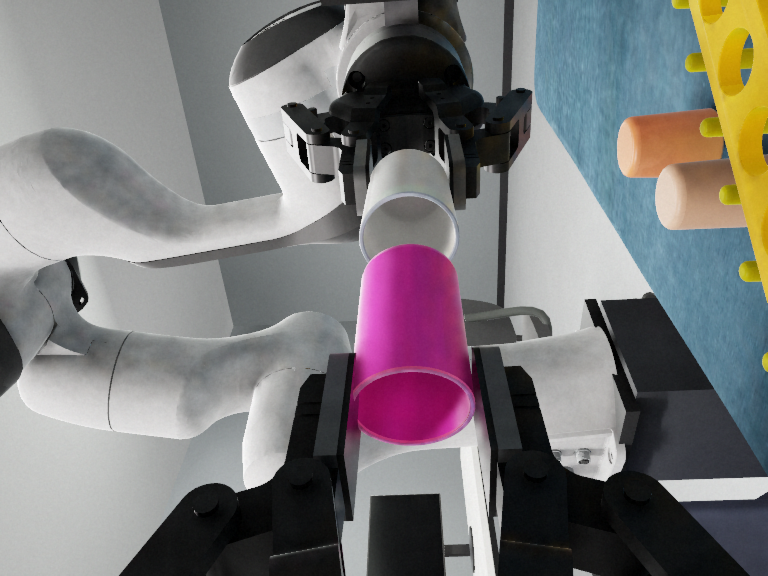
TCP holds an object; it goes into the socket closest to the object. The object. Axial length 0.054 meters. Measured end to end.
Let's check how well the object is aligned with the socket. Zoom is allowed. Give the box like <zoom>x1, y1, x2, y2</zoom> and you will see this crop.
<zoom>190, 110, 580, 500</zoom>
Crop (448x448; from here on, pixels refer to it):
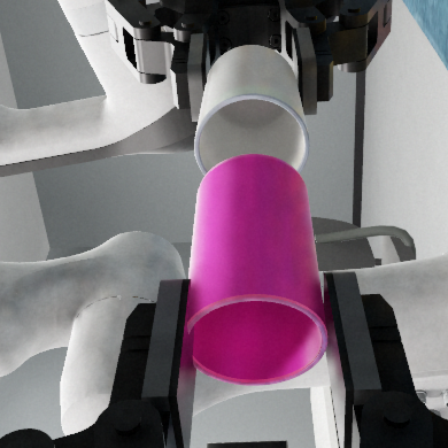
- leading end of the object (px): [252, 189]
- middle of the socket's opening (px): [251, 148]
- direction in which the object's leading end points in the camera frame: [0.00, -0.68, 0.73]
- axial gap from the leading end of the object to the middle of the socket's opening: 31.4 mm
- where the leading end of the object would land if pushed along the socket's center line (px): [250, 137]
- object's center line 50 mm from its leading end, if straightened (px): [257, 306]

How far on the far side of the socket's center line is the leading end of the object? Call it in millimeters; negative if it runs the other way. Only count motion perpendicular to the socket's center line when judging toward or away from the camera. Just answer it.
-3.7

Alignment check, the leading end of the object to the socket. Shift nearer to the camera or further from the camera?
further

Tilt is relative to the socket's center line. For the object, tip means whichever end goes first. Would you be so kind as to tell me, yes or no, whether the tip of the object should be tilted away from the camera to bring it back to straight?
Yes
